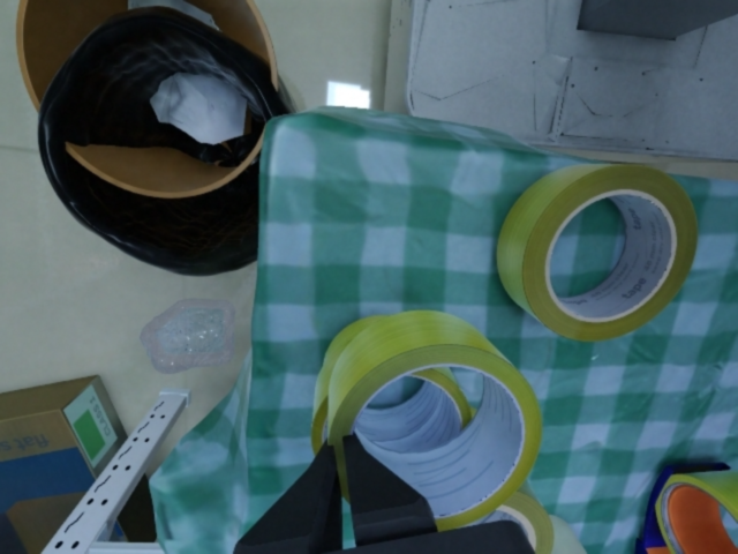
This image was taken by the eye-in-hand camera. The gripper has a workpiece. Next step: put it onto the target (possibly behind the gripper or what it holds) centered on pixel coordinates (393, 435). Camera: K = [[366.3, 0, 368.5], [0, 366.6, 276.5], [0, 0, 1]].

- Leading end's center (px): [416, 392]
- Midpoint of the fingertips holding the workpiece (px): [341, 441]
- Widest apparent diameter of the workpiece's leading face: 174 px
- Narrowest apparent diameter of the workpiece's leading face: 152 px
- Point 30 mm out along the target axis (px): [402, 480]
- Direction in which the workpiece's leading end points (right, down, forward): [-0.10, -0.25, 0.96]
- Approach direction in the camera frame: [-0.09, -0.30, 0.95]
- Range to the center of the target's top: 22.2 cm
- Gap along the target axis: 2.5 mm
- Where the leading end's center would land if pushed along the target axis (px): [415, 389]
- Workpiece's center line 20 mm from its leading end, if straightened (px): [424, 417]
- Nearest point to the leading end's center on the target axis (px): [393, 438]
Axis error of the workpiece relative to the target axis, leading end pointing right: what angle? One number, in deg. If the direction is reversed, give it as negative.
-1
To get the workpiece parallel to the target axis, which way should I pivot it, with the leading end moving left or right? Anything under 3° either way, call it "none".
none
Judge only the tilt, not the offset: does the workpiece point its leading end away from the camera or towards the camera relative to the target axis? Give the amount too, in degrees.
3° away
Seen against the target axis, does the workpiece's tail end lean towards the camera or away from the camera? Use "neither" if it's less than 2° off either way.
Towards
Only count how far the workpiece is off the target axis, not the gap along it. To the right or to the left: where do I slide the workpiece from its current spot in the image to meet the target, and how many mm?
To the left, 18.2 mm
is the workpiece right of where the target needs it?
yes
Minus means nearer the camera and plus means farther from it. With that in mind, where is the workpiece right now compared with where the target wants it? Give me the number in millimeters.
-25.4 mm
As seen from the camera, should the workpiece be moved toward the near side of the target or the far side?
far
